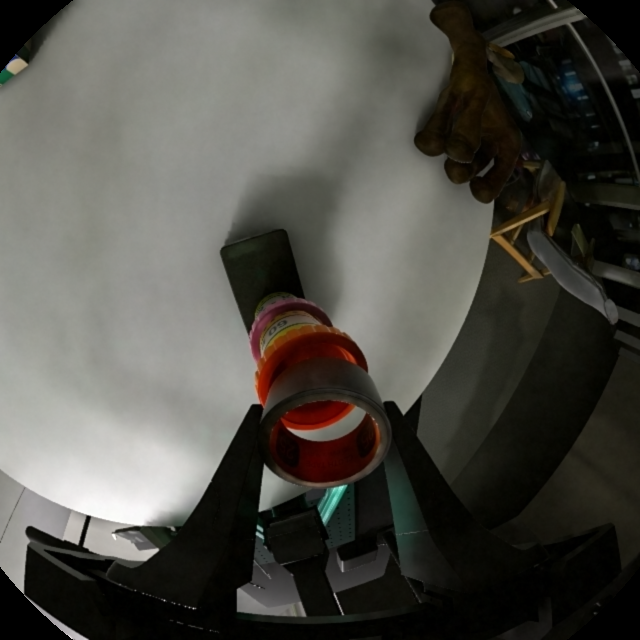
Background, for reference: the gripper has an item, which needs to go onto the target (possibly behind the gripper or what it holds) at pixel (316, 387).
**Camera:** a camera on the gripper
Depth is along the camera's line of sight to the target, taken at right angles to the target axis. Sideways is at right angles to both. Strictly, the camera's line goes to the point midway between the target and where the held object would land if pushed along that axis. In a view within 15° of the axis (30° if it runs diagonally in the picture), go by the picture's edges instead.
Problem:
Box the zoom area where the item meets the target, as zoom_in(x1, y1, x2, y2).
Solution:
zoom_in(180, 270, 380, 470)
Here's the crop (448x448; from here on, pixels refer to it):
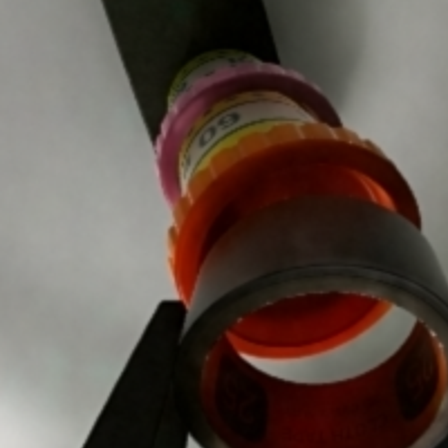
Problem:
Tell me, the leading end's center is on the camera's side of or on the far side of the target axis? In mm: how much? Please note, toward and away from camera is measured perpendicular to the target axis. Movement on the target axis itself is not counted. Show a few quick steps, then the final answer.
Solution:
Leading end at (320, 306), target at (305, 263)
Gap along the axis ≈ 7.3 mm
Pushed straight on, it lands at (309, 284)
Its miss has a component of 20.8 px away from the camera
Scale that way ≈ 4.1 px/mm
Offset = 20.8 / 4.1 = 5.1 mm
So: 5.1 mm to the far side
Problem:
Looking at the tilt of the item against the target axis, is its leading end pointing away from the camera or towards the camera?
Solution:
away
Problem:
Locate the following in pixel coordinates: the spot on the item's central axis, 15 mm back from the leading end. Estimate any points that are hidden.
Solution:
(323, 354)
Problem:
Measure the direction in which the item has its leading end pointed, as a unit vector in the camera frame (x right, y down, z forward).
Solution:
[-0.03, -0.26, 0.97]
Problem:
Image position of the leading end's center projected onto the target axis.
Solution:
(316, 284)
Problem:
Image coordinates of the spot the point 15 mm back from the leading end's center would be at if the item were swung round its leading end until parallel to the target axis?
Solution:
(347, 357)
